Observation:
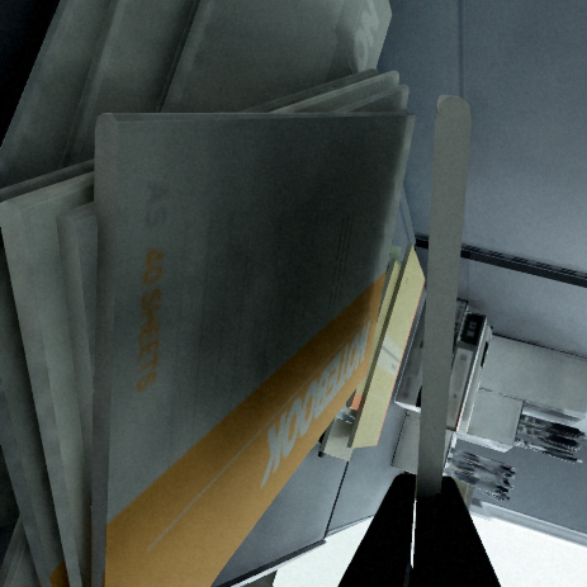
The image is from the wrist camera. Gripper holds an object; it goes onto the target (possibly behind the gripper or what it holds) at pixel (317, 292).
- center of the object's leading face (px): (426, 321)
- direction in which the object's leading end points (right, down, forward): [-1.00, -0.05, 0.04]
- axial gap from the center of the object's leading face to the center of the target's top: 39 mm
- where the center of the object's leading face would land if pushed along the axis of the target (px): (312, 291)
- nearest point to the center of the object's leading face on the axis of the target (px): (428, 321)
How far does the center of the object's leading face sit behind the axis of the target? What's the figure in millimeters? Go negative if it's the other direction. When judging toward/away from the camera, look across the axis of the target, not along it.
-6
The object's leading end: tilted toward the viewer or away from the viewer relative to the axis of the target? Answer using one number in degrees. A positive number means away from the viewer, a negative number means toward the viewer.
-7
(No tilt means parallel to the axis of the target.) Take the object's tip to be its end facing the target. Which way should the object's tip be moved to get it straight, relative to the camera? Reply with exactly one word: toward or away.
away
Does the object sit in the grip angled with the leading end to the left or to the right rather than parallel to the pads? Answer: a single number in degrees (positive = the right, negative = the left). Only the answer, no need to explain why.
-89
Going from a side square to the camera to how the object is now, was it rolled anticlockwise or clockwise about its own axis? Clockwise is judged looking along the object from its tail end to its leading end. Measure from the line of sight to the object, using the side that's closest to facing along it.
anticlockwise
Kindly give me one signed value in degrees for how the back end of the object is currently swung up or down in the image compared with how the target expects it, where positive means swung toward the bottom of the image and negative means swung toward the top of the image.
-12°
